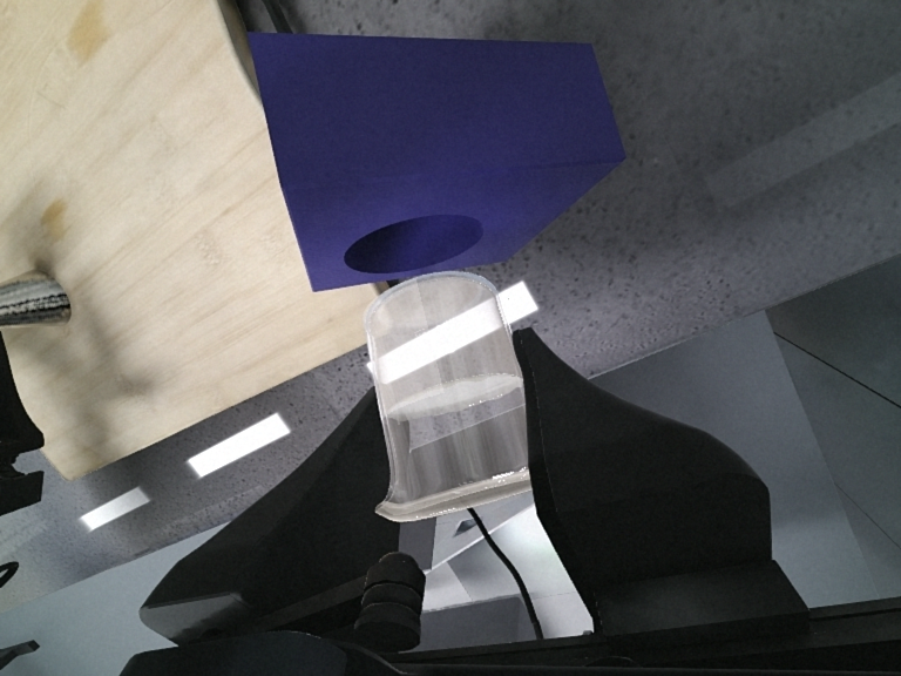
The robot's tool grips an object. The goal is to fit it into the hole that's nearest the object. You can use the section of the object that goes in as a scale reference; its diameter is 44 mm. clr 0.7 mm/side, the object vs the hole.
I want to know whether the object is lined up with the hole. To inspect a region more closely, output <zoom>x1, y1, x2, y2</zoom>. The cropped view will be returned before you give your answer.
<zoom>190, 110, 700, 620</zoom>
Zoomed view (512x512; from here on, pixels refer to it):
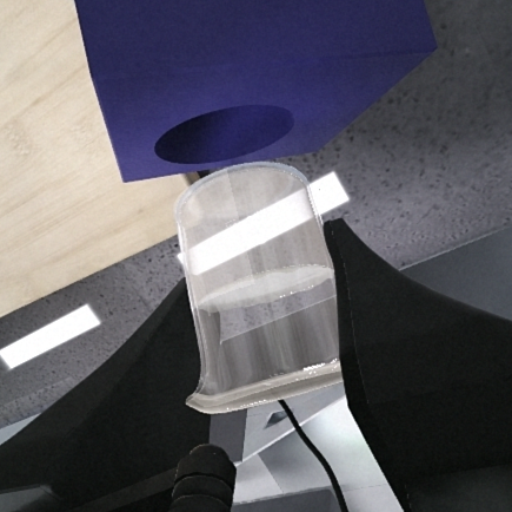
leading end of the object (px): (240, 191)
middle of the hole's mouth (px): (226, 138)
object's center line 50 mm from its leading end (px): (280, 348)
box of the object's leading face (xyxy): [178, 157, 299, 218]
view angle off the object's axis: 65 degrees
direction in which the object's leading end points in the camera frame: [-0.24, -0.91, 0.33]
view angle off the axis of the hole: 71 degrees

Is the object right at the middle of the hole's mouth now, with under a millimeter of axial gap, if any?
no
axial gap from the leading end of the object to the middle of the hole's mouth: 17.1 mm
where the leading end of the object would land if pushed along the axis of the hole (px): (228, 142)

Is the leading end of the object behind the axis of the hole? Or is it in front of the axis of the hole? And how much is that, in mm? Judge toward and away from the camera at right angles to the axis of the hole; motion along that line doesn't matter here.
behind, 3.5 mm

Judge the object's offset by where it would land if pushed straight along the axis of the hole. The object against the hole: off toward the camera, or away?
away

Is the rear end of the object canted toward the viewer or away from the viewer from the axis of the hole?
toward
